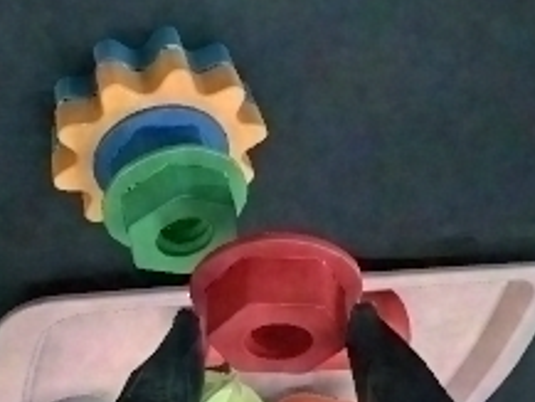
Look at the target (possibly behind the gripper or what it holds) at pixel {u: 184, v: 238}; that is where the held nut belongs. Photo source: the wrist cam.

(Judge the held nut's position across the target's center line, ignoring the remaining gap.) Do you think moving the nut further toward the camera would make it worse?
Yes

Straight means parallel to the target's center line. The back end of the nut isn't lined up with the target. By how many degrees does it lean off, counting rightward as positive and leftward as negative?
-14.0°

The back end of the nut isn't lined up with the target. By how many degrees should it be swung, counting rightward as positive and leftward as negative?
+14.0°

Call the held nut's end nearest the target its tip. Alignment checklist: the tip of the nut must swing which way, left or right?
left

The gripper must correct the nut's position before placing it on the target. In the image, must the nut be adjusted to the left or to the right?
To the left

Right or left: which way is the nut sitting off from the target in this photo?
right
